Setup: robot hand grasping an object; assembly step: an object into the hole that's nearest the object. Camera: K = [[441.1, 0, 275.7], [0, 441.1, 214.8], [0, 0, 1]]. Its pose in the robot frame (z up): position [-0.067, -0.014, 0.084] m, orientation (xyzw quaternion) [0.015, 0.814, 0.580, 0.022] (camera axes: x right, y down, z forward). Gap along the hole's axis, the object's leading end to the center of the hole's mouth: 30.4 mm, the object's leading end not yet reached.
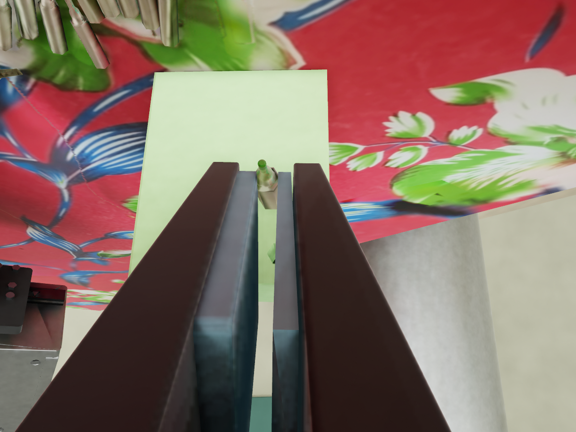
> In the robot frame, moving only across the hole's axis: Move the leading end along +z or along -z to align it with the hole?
+z
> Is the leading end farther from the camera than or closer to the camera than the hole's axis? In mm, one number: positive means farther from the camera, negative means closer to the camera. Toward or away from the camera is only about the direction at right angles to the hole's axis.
2.7
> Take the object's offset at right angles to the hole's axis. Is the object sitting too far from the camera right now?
Yes
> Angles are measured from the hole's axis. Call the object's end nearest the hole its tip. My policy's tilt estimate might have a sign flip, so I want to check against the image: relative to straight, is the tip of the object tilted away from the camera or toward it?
The tip is tilted away from the camera.
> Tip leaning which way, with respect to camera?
Away from the camera.
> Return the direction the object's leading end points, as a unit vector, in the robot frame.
[0.01, 0.99, -0.16]
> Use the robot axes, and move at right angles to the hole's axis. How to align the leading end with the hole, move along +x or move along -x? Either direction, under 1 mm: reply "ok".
ok
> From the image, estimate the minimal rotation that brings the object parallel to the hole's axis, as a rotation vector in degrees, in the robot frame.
[9, 0, 0]
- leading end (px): (271, 200)
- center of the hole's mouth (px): (279, 253)
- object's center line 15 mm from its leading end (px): (266, 181)
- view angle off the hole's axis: 14°
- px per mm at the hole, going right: 3.9
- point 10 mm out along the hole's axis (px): (277, 242)
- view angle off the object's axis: 12°
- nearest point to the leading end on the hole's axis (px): (272, 214)
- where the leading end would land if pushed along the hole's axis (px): (278, 243)
